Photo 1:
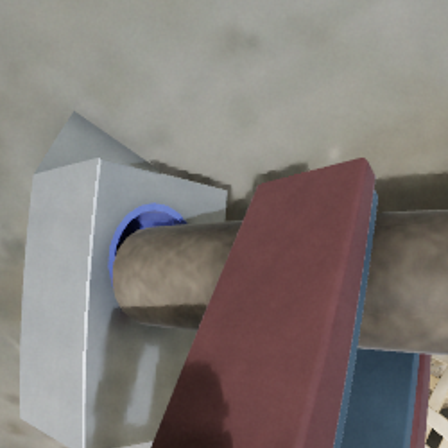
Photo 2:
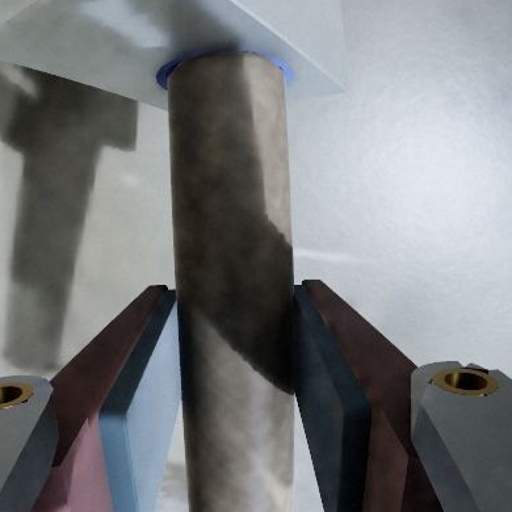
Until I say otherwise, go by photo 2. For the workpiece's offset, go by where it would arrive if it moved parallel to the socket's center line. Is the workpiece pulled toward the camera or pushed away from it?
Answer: pulled
